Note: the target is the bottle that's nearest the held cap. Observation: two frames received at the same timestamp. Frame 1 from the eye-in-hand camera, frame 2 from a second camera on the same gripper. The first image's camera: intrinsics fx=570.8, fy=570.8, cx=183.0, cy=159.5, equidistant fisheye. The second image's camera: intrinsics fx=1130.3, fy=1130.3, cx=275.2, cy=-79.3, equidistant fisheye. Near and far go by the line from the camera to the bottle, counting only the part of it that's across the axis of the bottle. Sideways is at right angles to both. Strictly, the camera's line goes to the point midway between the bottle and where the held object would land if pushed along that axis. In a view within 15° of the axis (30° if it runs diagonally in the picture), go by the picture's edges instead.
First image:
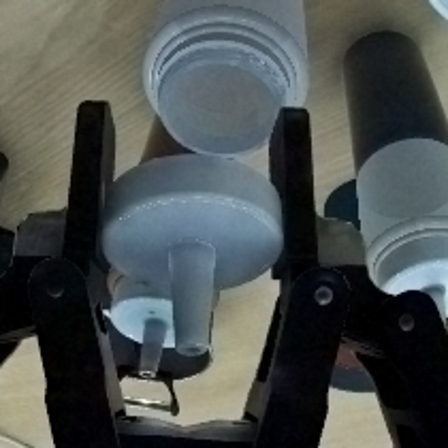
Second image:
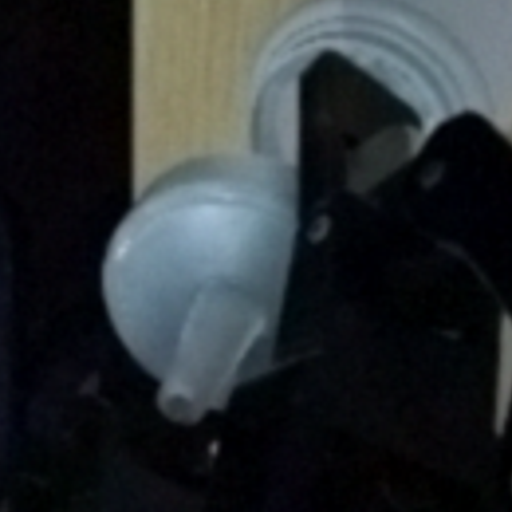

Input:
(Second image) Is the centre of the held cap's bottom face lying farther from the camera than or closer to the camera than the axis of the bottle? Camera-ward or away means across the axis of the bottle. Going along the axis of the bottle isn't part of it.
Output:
Farther
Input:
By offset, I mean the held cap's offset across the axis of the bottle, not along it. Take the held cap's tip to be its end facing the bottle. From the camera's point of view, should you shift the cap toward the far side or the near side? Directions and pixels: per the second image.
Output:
The near side
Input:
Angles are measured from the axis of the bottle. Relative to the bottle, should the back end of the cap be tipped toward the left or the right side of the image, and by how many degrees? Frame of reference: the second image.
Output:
Toward the left side, 7 degrees
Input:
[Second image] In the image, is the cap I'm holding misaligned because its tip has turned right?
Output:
No
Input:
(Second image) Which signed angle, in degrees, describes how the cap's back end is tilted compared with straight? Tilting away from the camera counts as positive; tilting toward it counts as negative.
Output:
-6°
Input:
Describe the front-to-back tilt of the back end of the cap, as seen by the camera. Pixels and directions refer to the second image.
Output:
Leaning toward the camera
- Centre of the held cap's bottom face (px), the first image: (192, 212)
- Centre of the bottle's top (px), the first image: (220, 111)
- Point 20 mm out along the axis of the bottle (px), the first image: (213, 161)
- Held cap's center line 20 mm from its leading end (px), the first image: (191, 290)
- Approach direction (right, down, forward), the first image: [0.13, -0.67, 0.73]
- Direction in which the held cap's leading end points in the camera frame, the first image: [0.01, -0.75, 0.66]
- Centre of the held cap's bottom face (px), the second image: (250, 271)
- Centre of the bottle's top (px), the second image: (338, 151)
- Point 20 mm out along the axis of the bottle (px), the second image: (292, 204)
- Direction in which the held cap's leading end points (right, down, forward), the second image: [0.25, -0.24, 0.94]
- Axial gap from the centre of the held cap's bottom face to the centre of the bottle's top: 35.1 mm
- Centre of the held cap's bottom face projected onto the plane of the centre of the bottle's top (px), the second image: (335, 171)
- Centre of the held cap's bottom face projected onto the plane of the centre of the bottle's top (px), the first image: (208, 117)
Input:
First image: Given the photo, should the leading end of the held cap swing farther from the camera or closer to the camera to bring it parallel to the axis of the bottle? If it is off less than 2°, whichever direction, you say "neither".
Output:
Farther
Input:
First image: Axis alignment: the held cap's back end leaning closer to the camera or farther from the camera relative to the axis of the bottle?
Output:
Farther
